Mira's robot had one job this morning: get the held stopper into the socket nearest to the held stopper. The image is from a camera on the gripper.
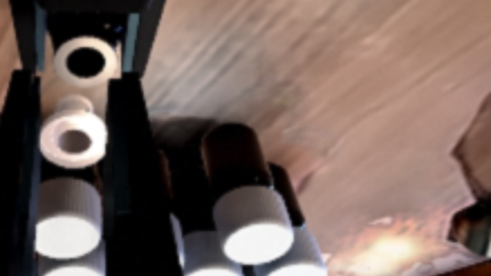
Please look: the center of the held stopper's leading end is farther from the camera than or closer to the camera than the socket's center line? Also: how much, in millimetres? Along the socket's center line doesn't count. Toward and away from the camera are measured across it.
closer, 2 mm
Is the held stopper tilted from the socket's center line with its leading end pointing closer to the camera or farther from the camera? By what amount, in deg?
farther, 3°
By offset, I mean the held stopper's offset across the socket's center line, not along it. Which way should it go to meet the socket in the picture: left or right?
Right
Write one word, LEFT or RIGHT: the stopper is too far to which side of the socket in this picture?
LEFT
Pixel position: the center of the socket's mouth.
x=85, y=62
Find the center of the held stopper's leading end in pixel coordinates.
x=74, y=109
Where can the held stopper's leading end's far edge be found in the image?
x=74, y=124
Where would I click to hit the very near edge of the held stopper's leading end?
x=74, y=93
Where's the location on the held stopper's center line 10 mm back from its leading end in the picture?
x=74, y=135
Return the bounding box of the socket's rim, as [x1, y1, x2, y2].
[66, 47, 104, 77]
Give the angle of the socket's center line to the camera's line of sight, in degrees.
39°
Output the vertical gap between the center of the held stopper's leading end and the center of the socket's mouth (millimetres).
22 mm
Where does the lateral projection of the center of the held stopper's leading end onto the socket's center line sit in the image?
x=86, y=116
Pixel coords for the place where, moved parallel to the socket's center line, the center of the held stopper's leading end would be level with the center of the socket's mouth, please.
x=75, y=56
